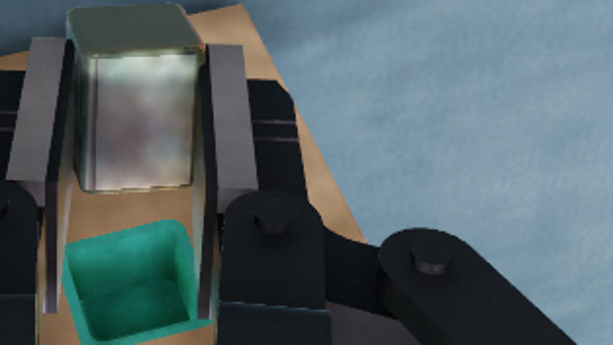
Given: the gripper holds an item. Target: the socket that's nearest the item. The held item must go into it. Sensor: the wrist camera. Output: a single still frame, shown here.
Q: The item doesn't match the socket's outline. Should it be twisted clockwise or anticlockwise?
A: anticlockwise
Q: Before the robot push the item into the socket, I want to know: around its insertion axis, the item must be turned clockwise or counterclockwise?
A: Counterclockwise
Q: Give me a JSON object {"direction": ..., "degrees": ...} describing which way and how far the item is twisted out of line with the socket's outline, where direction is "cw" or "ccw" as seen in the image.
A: {"direction": "cw", "degrees": 4.8}
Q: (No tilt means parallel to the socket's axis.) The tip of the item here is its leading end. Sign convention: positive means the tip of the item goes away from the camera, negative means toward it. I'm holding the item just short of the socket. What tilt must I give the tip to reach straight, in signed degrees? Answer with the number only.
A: 20.1
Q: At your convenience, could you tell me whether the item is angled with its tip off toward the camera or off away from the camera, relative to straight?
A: Toward
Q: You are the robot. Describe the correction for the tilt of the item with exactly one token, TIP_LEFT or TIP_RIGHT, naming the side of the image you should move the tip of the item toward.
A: TIP_RIGHT
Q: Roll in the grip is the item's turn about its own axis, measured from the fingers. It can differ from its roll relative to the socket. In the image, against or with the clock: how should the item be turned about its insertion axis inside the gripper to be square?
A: with the clock
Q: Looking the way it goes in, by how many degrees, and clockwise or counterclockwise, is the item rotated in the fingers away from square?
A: It's rotated 12.2° counterclockwise away from square.
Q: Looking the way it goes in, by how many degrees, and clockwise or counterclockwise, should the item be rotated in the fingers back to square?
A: It should be rotated 12.2° clockwise back to square.
